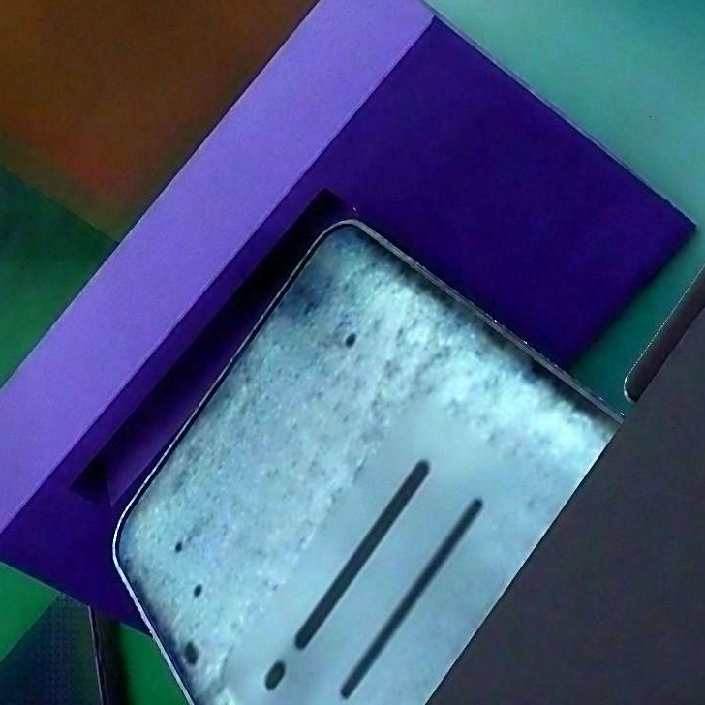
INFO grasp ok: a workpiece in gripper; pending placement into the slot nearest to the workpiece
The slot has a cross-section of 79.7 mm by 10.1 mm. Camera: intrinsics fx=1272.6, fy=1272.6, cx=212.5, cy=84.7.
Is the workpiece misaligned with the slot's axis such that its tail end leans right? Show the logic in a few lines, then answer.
Leading end at (233, 380)
50 mm back along its center line: (365, 535)
If it were straight, that would be at (295, 565)
The difference has a component of 76.7 px right
At about 6.55 px/mm, that's 76.7 / 6.55 = 11.7 mm
Its tail end leans asin(11.7 / 50) = 14° that way, so its leading end points left
So: Yes
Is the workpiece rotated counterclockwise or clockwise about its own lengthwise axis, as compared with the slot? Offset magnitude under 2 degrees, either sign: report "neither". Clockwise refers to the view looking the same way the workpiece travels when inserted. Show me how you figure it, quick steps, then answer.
Across its leading end, its midline runs from (127, 531) to (339, 231)
Matched to the slot, that would run from (129, 531) to (338, 229)
So it's rolled about 1° clockwise
So: neither
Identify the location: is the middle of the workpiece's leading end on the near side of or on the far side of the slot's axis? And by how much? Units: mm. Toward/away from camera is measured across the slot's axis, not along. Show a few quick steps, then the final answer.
Leading end at (233, 380), slot at (212, 354)
Gap along the axis ≈ 9.0 mm
Pushed straight in, it lands at (225, 355)
Its miss has a component of 4.8 px to the far side
Scale that way ≈ 4.36 px/mm
Offset = 4.8 / 4.36 = 1.1 mm
So: 1.1 mm to the far side
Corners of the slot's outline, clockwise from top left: (324, 186), (363, 214), (108, 510), (67, 488)
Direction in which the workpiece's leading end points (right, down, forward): [-0.39, -0.27, 0.88]
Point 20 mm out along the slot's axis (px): (231, 414)
